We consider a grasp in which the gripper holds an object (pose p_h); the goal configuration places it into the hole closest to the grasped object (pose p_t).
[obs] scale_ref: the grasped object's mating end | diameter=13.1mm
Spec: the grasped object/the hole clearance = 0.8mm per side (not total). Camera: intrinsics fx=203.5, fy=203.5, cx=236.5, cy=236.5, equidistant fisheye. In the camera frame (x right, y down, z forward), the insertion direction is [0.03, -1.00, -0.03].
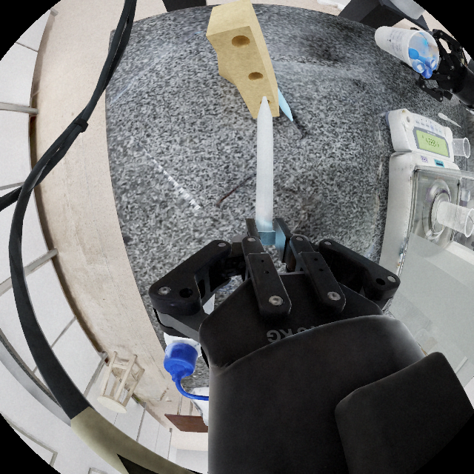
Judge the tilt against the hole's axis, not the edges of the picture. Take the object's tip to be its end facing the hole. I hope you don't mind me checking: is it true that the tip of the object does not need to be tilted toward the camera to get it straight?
Yes
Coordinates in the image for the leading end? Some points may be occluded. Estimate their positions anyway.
(264, 97)
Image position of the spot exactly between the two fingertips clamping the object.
(263, 229)
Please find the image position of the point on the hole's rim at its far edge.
(256, 81)
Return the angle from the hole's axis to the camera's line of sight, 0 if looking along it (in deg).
46 deg
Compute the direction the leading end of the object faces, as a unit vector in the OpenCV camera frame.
[0.02, -0.99, -0.14]
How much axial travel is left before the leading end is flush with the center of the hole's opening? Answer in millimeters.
29.4 mm
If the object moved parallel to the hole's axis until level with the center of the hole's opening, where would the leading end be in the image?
(263, 75)
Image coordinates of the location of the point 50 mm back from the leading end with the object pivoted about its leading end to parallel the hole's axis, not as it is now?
(265, 143)
